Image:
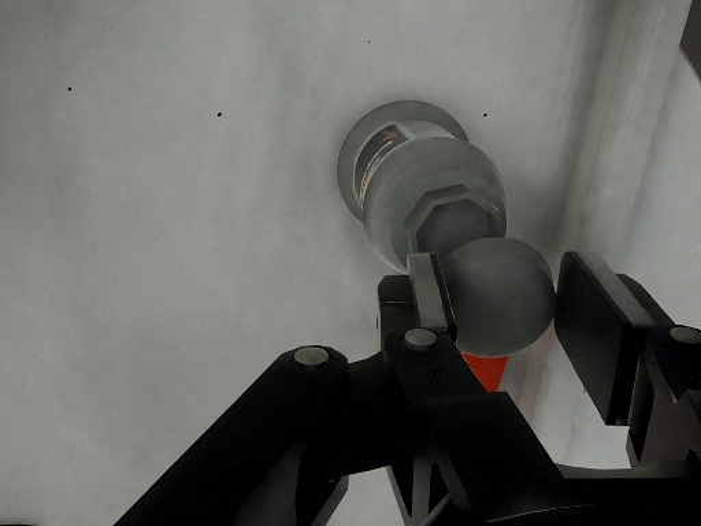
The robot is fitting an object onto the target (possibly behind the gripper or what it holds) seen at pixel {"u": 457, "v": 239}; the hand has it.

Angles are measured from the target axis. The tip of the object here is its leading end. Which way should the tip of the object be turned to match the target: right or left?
Left
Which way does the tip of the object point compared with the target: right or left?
Right
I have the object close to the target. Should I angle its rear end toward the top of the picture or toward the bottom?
Top
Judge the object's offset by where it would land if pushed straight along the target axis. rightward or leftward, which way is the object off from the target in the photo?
rightward
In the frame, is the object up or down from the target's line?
It's down from the line in the frame.
